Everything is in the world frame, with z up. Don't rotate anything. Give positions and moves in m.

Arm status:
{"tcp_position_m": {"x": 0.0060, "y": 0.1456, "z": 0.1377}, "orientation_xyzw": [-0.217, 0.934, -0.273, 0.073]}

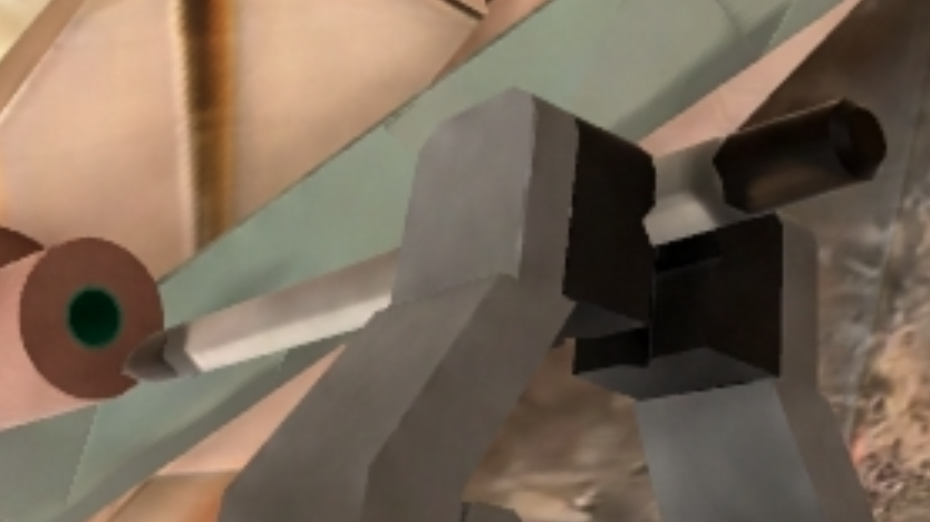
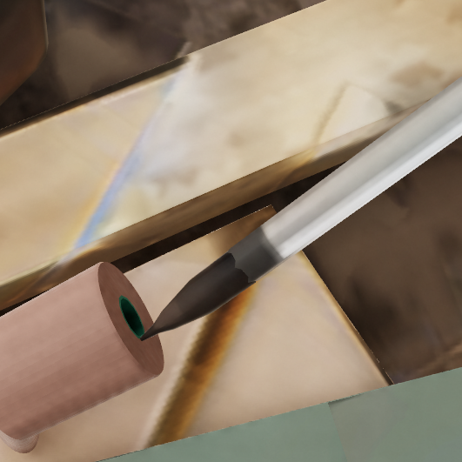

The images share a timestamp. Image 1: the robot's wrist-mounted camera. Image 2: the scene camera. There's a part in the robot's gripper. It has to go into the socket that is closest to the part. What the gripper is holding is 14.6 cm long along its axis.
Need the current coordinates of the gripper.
{"x": 0.0060, "y": 0.1456, "z": 0.1377}

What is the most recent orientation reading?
[-0.217, 0.934, -0.273, 0.073]
